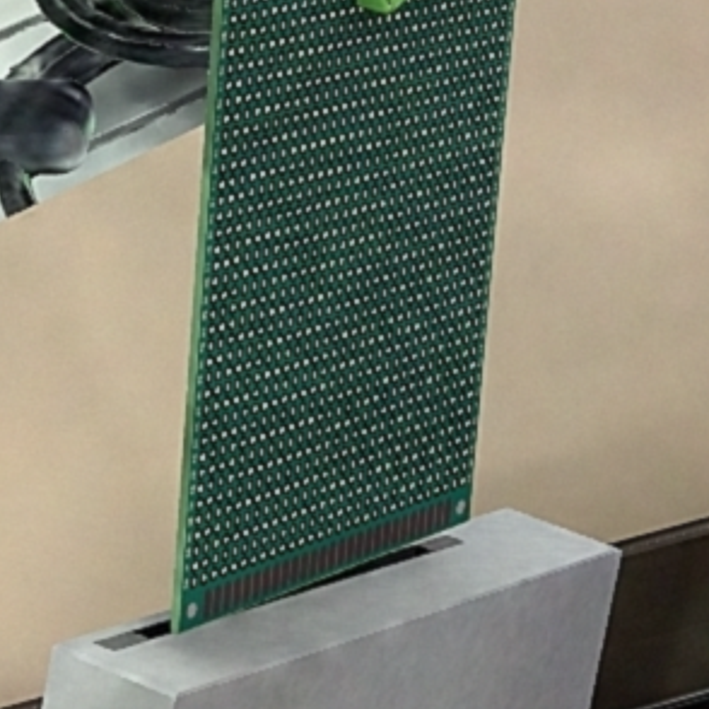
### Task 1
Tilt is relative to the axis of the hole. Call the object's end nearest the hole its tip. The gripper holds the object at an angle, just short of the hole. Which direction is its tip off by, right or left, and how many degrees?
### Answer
Right, 6 degrees
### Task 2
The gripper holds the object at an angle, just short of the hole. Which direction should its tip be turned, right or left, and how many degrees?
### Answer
Left, 6 degrees
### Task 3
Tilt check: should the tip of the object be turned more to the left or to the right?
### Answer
left
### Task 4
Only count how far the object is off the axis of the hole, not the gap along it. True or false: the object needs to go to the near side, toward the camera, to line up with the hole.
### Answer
False
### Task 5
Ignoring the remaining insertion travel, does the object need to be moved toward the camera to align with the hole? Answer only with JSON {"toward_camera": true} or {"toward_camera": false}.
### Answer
{"toward_camera": false}
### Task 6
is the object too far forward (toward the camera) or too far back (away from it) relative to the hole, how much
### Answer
too far forward, 4.1 mm
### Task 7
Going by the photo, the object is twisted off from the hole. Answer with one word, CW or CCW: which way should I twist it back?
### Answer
CCW
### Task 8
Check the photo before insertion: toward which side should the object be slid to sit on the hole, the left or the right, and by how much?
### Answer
The left, 5.3 mm
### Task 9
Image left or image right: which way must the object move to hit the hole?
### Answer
Image left
